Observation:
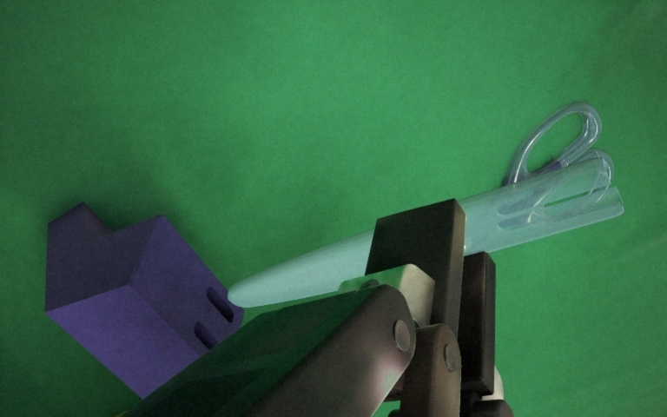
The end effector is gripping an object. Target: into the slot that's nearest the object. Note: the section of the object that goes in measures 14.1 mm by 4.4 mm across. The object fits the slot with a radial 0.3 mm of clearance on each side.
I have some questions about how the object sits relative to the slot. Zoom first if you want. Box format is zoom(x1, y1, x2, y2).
zoom(160, 160, 370, 370)
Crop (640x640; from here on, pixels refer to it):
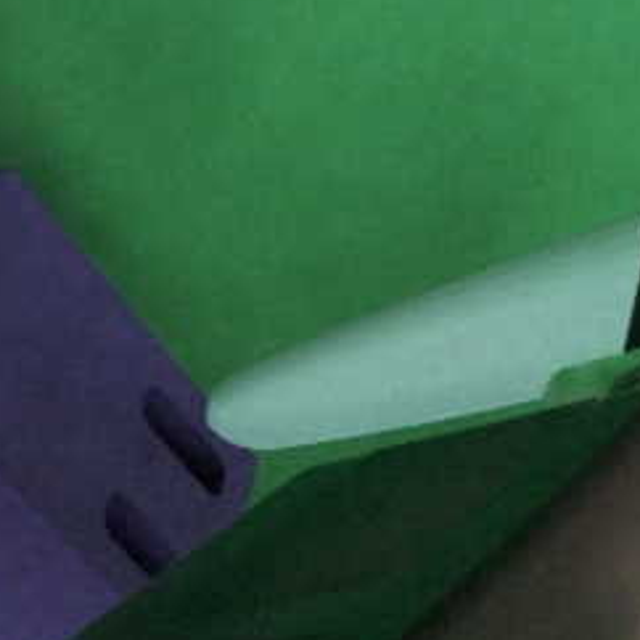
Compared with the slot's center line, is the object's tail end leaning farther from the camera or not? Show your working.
If it were straight, the object would be seen about 58° from end-on
It's seen about 49° from end-on
Its tail end leans 58 - 49 = 9° closer to the camera, so its leading end points farther from the camera
=> no
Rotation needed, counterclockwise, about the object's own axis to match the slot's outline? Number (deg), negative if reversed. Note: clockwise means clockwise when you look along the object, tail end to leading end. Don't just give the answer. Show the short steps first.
Across its leading end, its midline runs from x=196, y=407 to x=233, y=440
Matched to the slot, that would run from x=196, y=405 to x=232, y=441
So it's rolled about 3° counterclockwise
=> -3
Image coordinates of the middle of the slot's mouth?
x=184, y=440
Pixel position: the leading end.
x=214, y=423
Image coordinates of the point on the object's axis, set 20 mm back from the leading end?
x=368, y=378
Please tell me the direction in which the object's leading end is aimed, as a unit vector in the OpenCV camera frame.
[-0.82, 0.29, 0.49]
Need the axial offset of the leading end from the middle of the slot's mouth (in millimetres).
4.0
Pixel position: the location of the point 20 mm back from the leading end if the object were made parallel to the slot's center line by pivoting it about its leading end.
x=383, y=373
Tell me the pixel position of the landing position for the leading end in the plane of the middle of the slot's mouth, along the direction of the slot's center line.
x=183, y=433
